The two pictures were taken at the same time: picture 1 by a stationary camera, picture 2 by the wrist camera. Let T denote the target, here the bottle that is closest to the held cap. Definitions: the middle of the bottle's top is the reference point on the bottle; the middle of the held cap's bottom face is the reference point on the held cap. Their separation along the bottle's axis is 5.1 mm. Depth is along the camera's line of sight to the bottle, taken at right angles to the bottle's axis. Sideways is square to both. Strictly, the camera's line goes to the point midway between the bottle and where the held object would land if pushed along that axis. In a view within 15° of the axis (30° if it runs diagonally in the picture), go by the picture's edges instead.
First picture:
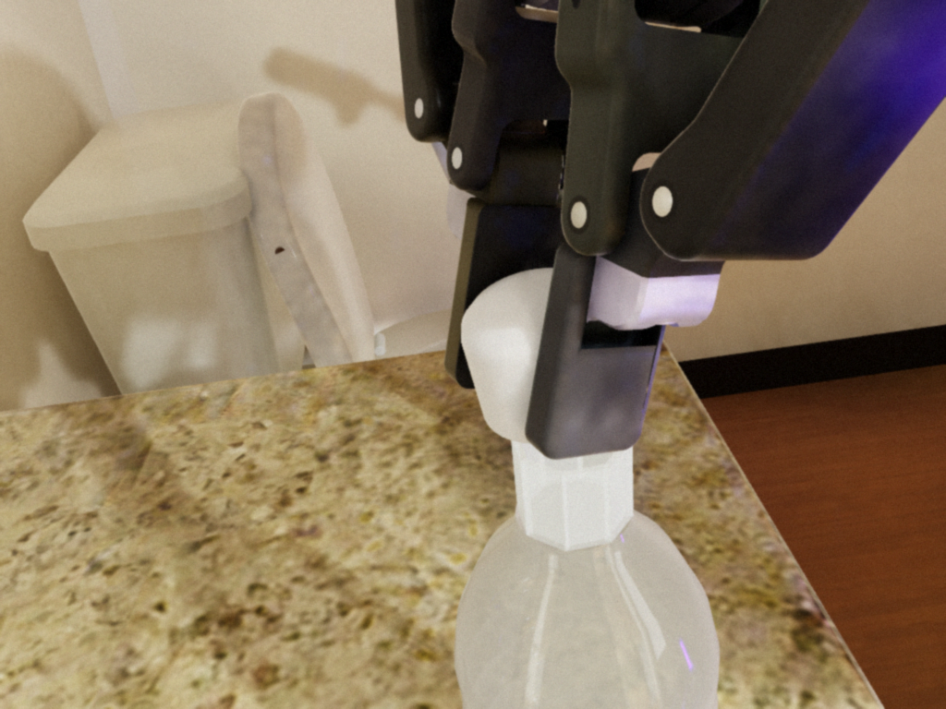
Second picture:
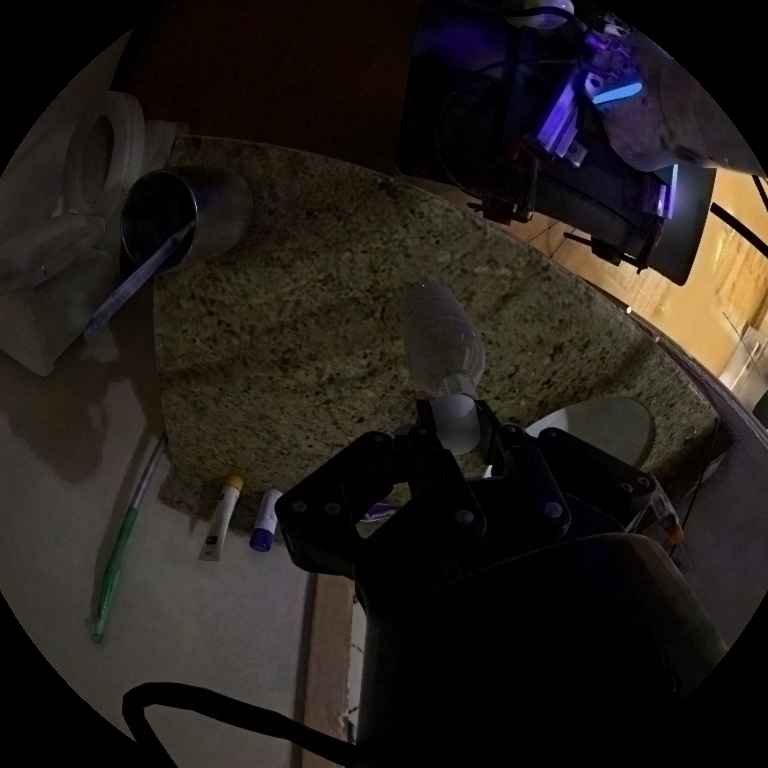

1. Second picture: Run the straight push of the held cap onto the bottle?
No. Tilt the held cap's back end 4° right and 8° toward the camera, pivoting on its leading end. Shift the held cap 0.007 m right and 0.004 m away from the camera. Then push it straight on.
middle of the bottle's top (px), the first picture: (570, 438)
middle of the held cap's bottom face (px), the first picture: (553, 396)
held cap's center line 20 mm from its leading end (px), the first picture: (531, 311)
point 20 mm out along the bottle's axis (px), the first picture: (565, 348)
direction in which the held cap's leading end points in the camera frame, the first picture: [0.25, 0.81, 0.54]
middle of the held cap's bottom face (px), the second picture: (451, 410)
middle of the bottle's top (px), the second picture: (461, 406)
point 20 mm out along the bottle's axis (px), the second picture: (468, 430)
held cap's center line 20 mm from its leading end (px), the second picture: (455, 439)
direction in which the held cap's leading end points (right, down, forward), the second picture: [0.02, -0.70, 0.71]
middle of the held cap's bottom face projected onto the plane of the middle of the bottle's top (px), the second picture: (449, 405)
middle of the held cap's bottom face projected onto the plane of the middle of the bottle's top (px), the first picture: (554, 417)
